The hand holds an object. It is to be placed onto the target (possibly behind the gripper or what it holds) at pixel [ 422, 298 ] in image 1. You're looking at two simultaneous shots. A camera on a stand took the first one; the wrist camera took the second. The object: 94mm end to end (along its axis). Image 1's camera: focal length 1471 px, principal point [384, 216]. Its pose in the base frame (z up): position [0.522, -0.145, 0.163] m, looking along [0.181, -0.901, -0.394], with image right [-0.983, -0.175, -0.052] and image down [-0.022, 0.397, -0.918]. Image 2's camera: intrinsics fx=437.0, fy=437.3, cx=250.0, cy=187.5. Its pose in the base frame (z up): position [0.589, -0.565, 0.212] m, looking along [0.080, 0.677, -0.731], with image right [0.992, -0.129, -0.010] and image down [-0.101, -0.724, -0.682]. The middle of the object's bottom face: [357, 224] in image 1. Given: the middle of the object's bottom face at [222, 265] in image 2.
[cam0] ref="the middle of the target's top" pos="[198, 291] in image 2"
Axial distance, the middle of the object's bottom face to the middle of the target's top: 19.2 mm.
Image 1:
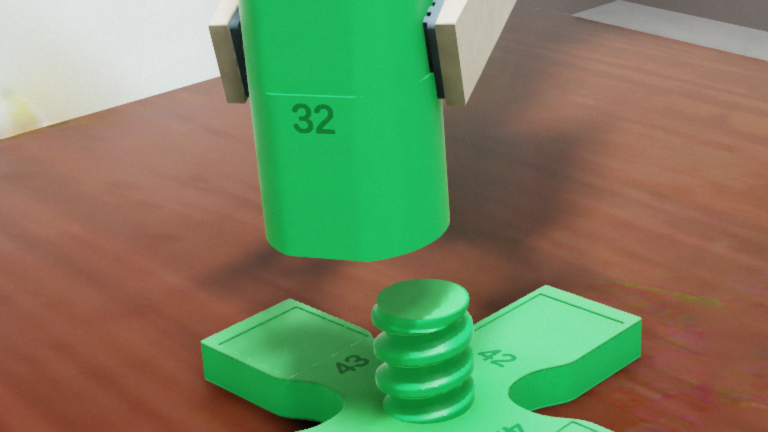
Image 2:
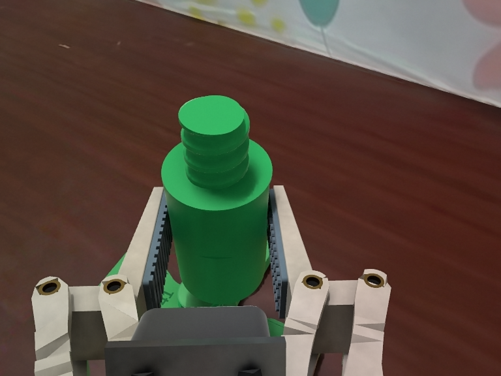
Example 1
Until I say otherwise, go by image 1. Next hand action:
Move the object 13.9 mm right and 1.1 mm to the near side. Then guide it straight on.
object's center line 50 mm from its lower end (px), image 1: [338, 10]
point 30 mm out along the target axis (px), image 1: [417, 178]
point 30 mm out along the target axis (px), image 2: [191, 258]
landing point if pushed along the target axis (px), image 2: [224, 285]
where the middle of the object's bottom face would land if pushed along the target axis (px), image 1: [362, 300]
